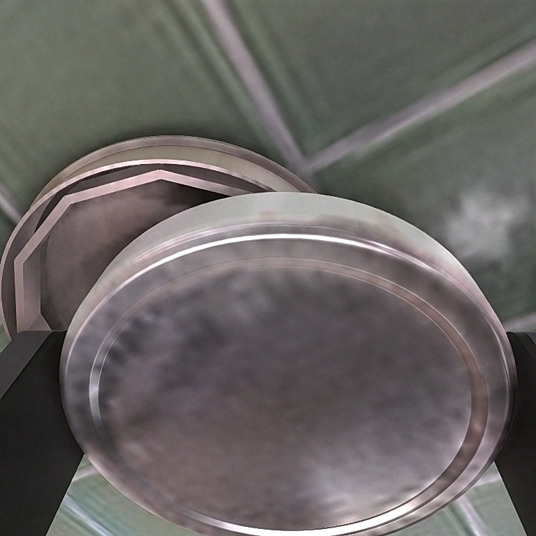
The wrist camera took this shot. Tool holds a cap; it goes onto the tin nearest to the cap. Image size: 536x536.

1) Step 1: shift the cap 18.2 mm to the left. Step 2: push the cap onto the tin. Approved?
Yes. It's already straight, so go ahead.
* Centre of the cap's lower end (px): (283, 383)
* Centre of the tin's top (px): (182, 336)
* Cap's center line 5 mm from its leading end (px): (282, 406)
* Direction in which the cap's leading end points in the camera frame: [0.05, -0.50, 0.86]
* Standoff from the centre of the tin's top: 7.8 mm
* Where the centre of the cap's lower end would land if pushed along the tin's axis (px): (283, 351)
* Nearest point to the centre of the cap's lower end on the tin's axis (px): (173, 366)
